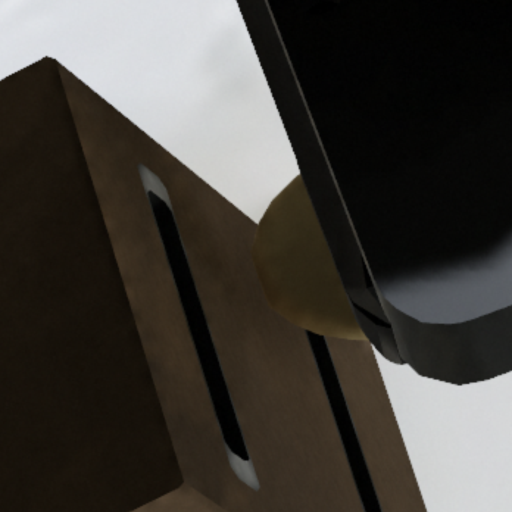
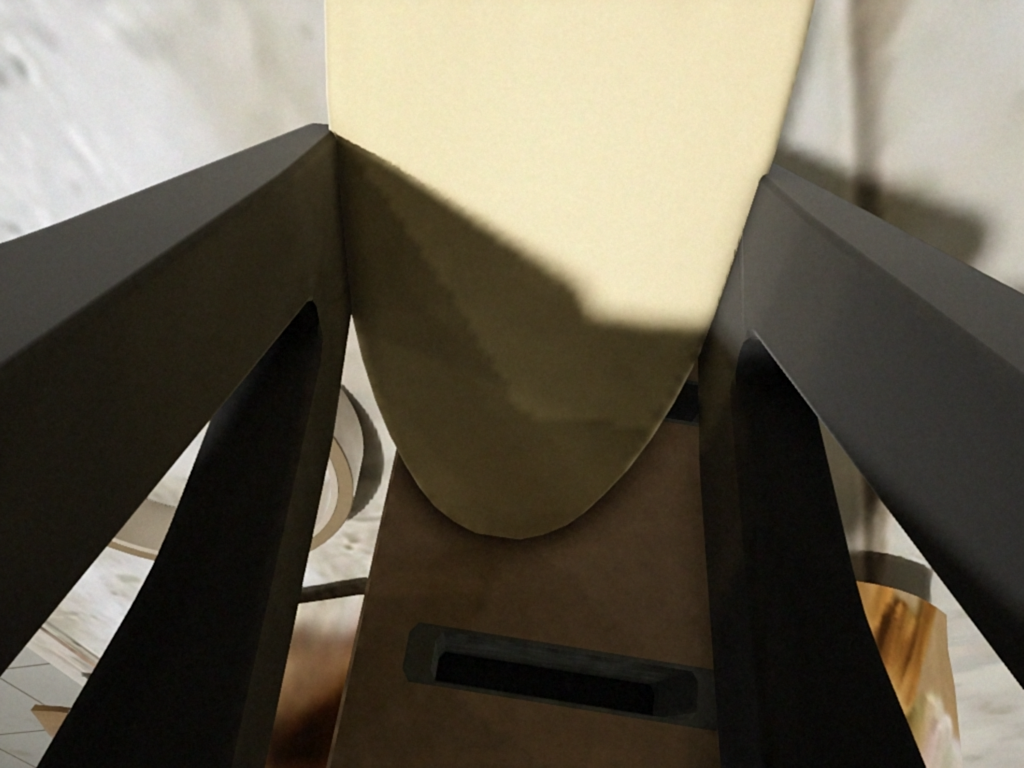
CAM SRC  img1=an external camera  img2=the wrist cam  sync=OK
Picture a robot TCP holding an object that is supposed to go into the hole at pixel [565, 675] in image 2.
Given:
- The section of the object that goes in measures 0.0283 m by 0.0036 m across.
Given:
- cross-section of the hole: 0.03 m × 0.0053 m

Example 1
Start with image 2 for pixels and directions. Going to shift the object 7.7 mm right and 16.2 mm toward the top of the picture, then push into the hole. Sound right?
No. That move goes the wrong way. Swing the object's tail end 21° toward the bottom of the picture, pivoting on its leading end. Shift the object 7.7 mm right and 16.2 mm toward the bottom of the picture. Then push it straight in.

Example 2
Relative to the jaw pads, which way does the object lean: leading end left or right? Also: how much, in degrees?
1° left
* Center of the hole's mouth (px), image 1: (197, 324)
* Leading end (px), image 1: (259, 278)
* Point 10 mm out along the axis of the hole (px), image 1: (287, 280)
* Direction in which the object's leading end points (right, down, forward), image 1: [-0.95, 0.31, -0.08]
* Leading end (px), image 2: (499, 526)
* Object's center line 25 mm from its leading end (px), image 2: (518, 373)
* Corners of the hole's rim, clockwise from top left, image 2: (437, 630), (698, 672), (696, 722), (428, 679)
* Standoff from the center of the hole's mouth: 2.7 mm
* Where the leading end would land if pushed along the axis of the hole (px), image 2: (498, 532)
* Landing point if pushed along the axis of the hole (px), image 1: (236, 290)

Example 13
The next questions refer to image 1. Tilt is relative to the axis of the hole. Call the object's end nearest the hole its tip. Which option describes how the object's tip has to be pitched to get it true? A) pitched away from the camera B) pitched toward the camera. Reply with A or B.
A

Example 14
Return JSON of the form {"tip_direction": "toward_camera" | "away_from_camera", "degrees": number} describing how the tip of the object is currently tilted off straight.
{"tip_direction": "toward_camera", "degrees": 19}
